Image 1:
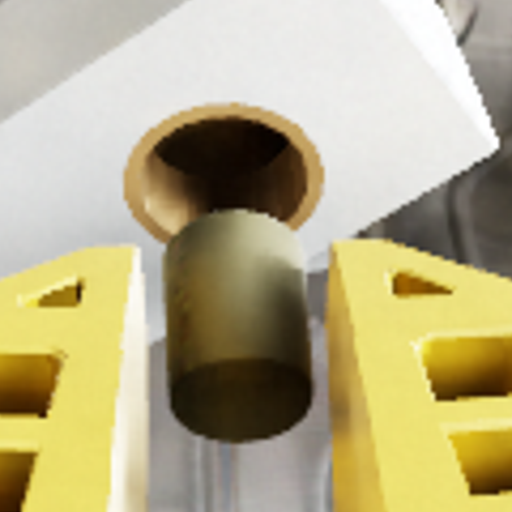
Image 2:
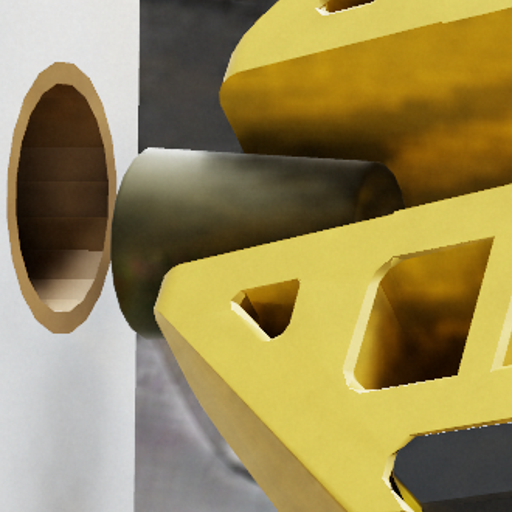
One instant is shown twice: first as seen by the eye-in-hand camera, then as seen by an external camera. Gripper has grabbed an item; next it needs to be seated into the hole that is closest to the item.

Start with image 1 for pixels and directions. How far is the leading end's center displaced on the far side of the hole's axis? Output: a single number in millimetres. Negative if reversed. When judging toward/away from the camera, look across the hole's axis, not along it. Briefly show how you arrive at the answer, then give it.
Image 1: leading end at [233, 261], hole at [223, 184]
Image 2: leading end at [146, 243], hole at [63, 197]
Let g be the gap along the axis, d the offset away from image 1's camera, and s the offset to the right in image 1
s ≈ 0.3 mm
In image 1 it looks 7.6 mm out along the axis: 0.64 g + 0.77 d = 7.6
In image 2 it looks 6.0 mm out along the axis: 0.91 g + 0.34 d + 0.22 s = 6.0
Solving: g = 4.1 mm, d = 6.5 mm
Answer: +6.5
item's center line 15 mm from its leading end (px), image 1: [240, 377]
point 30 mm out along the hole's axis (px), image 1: [242, 431]
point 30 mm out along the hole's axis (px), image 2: [461, 200]
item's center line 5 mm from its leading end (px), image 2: [210, 244]
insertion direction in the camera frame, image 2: [-0.91, -0.01, 0.41]
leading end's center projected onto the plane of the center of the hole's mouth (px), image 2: [93, 243]
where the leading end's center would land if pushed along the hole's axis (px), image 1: [231, 232]
